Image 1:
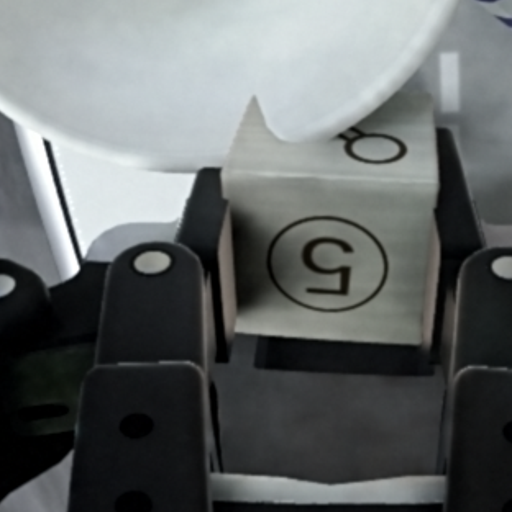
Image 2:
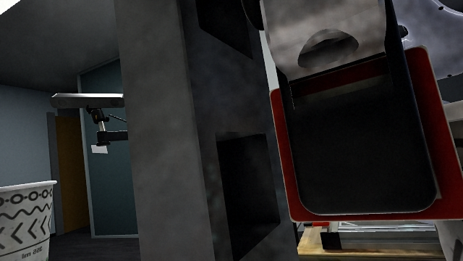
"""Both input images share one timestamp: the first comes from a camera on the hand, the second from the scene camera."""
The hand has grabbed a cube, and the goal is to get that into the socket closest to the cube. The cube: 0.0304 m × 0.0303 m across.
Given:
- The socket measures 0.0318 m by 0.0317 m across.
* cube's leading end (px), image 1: [333, 282]
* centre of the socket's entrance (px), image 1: [345, 315]
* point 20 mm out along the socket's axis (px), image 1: [350, 229]
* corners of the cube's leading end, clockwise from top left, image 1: [259, 227], [420, 236], [422, 347], [230, 333]
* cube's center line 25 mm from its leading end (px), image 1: [336, 157]
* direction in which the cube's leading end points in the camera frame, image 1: [-0.03, 0.90, 0.43]
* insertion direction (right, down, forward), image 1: [-0.05, 0.91, 0.42]
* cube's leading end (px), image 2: [296, 153]
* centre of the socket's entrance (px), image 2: [253, 184]
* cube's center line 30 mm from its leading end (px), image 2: [430, 132]
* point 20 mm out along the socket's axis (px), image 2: [322, 178]
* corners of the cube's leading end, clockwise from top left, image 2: [267, 90], [300, 108], [317, 199], [289, 223]
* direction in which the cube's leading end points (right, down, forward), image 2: [-0.85, 0.20, 0.49]
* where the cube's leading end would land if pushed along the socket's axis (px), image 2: [253, 159]
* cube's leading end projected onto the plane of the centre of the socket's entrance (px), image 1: [330, 340]

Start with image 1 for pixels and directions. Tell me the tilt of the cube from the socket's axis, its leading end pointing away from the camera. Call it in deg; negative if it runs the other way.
+1

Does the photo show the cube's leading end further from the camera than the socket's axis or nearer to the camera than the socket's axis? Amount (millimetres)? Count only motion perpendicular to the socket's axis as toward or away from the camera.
nearer, 7 mm

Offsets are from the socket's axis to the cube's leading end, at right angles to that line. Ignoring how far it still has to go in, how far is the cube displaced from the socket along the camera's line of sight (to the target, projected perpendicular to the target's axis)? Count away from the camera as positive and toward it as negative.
-7 mm

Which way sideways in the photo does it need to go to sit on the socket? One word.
right

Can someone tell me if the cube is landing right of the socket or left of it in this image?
It's landing left of it.

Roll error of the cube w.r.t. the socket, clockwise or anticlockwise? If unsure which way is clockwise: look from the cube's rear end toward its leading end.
clockwise

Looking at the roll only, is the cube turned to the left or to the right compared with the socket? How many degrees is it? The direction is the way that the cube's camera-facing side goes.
left, 3 deg

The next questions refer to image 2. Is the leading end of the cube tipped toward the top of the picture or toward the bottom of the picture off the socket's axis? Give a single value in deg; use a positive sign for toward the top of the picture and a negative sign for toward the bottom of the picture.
-1

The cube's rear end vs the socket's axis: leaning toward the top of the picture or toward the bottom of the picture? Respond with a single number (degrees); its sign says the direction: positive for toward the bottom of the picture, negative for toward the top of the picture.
-1

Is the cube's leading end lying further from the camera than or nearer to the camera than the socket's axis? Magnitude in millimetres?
further, 2 mm
